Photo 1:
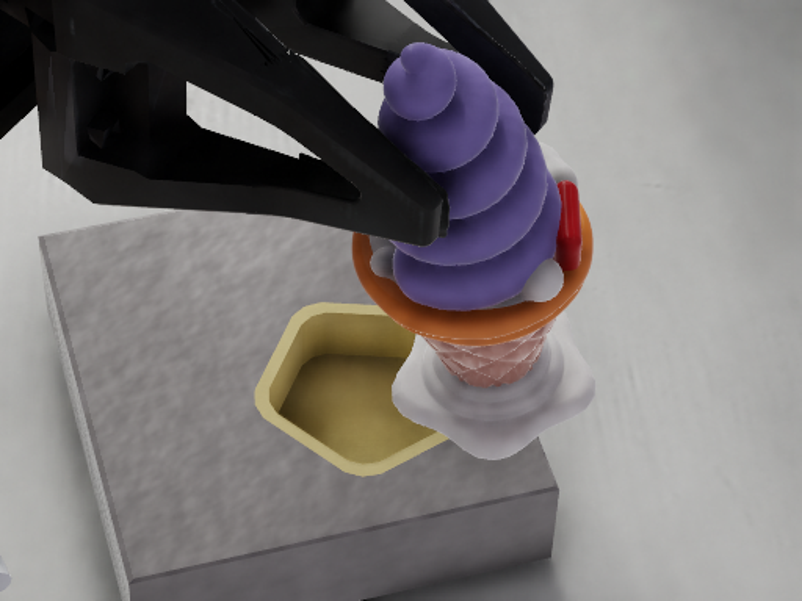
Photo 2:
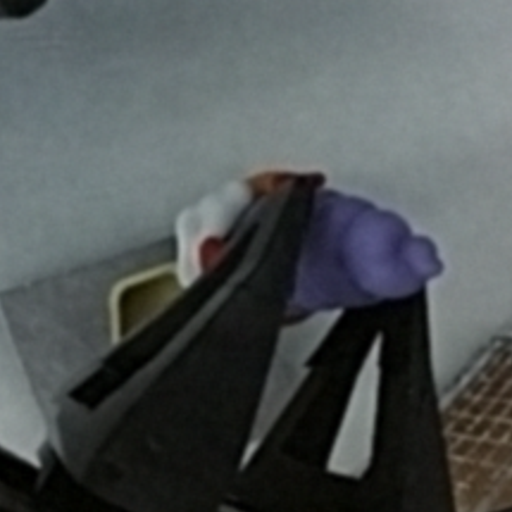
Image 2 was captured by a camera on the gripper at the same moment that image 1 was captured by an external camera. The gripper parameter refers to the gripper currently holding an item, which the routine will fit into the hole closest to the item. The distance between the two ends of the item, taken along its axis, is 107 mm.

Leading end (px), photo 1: (493, 378)
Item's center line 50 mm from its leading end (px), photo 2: (280, 247)
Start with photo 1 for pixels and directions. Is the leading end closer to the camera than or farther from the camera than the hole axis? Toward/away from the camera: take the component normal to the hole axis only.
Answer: Closer
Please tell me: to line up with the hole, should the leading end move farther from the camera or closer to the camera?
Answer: Farther
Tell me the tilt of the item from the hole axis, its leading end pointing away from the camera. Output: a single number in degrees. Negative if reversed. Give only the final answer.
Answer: 0
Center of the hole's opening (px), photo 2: (167, 322)
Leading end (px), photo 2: (227, 247)
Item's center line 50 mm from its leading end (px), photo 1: (473, 218)
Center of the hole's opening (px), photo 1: (366, 382)
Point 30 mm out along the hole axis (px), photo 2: (184, 323)
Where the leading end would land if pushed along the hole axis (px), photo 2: (207, 255)
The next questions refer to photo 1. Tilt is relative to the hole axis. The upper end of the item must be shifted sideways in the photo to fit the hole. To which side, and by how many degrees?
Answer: Right, 8°
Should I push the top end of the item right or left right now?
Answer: Right
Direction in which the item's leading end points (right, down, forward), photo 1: [0.11, 0.65, 0.76]
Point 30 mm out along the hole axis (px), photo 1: (368, 295)
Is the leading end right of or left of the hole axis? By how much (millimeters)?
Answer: Right, 27.4 mm
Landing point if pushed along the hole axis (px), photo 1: (487, 455)
